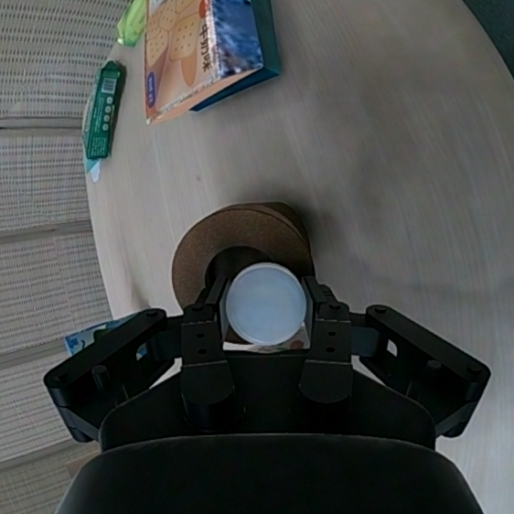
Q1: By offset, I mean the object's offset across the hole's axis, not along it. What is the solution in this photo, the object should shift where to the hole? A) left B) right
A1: A
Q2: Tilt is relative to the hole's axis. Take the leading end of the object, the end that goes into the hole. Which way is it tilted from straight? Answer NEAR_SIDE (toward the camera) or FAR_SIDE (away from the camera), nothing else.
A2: FAR_SIDE
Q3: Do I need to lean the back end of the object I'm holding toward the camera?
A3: No.
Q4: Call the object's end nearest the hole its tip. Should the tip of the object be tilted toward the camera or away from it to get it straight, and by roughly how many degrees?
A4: Toward the camera, 12°
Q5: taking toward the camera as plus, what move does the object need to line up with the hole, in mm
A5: +4.6 mm
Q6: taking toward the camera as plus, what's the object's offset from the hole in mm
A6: -4.6 mm
